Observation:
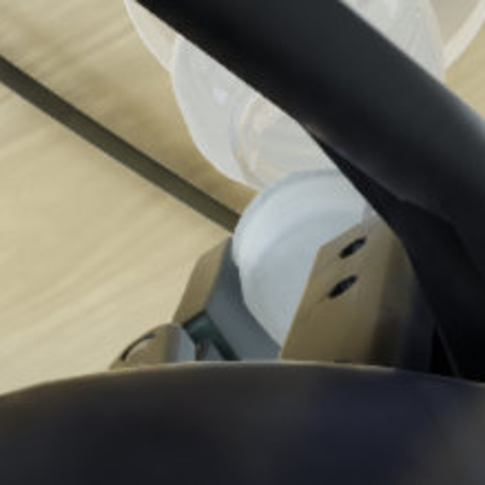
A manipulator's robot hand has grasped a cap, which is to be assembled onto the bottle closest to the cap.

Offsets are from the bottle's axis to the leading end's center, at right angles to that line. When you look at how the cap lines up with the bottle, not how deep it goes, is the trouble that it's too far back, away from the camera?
No

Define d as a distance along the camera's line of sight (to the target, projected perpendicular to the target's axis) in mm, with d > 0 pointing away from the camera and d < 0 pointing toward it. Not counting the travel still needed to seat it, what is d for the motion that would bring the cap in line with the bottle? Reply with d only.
3.9

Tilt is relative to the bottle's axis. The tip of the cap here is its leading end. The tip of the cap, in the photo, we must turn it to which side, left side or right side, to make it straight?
right

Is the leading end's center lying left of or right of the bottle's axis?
Right

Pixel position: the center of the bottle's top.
[302, 155]

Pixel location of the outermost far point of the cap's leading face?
[320, 327]

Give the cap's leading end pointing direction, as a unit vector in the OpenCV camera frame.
[-0.08, -0.43, 0.90]

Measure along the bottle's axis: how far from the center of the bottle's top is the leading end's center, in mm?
42.9 mm

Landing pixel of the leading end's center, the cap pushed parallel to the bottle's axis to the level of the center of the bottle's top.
[326, 138]
